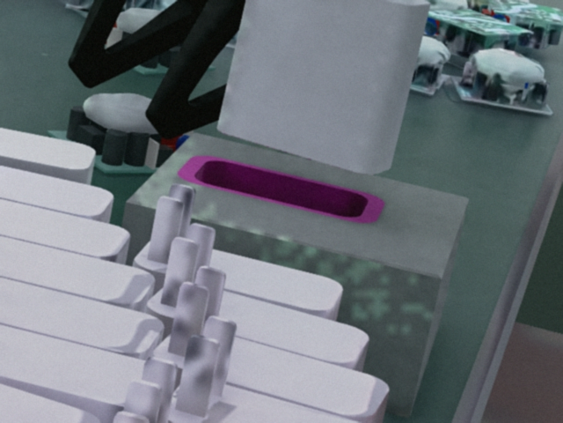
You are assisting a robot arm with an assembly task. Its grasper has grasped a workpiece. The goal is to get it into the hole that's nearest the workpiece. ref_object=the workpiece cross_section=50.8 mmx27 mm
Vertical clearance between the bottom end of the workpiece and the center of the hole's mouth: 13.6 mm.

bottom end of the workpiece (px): (303, 149)
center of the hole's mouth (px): (282, 188)
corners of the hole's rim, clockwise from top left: (209, 157), (371, 196), (358, 220), (189, 179)
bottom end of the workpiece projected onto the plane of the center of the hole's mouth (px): (294, 191)
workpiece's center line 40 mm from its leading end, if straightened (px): (330, 19)
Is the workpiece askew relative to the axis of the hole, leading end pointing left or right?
left
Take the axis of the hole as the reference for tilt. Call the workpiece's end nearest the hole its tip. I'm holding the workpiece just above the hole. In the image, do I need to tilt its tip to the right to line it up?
Yes
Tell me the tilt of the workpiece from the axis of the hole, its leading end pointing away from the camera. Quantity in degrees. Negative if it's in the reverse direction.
-5
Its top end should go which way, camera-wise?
Toward the camera.
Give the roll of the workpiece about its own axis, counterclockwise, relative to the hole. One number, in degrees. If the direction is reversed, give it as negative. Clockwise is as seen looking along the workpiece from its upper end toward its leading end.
-11
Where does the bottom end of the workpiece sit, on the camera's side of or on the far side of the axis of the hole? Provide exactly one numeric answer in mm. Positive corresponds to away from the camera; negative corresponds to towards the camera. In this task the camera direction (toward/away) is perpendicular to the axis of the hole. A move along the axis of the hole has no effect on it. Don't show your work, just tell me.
-0.9
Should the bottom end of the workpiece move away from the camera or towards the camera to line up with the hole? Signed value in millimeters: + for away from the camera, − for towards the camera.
0.9
